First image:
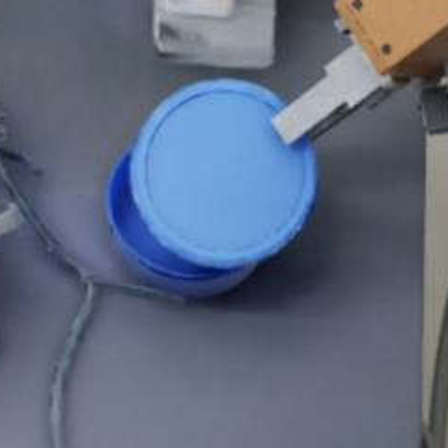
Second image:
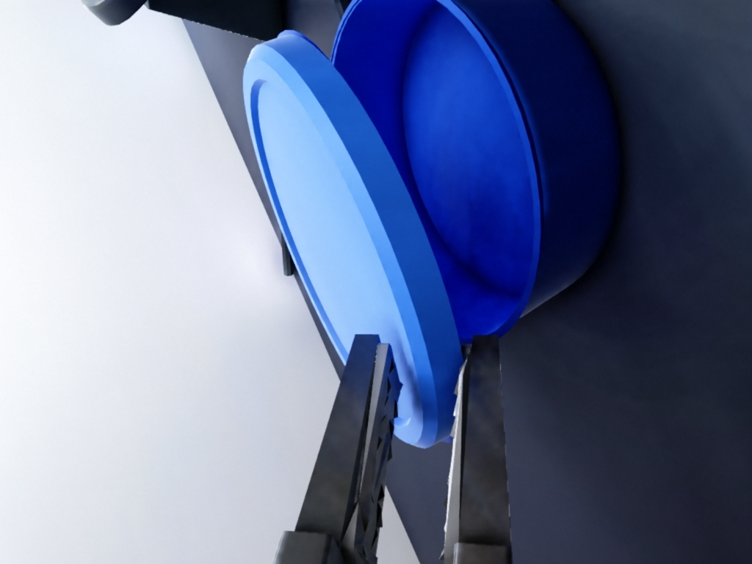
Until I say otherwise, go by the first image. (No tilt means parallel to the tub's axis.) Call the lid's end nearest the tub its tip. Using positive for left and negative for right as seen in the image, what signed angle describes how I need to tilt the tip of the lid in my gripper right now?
-2°
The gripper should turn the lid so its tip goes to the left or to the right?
So the tip goes to the right.
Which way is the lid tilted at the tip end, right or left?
Left
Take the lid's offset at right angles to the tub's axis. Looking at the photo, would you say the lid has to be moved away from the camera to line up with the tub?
No
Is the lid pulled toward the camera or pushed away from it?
pushed
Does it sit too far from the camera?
Yes.
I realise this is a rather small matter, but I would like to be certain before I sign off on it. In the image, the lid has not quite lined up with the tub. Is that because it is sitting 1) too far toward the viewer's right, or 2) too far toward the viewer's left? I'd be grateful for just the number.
1
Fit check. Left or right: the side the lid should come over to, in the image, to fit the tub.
Left
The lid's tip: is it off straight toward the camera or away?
Away, by 11°.
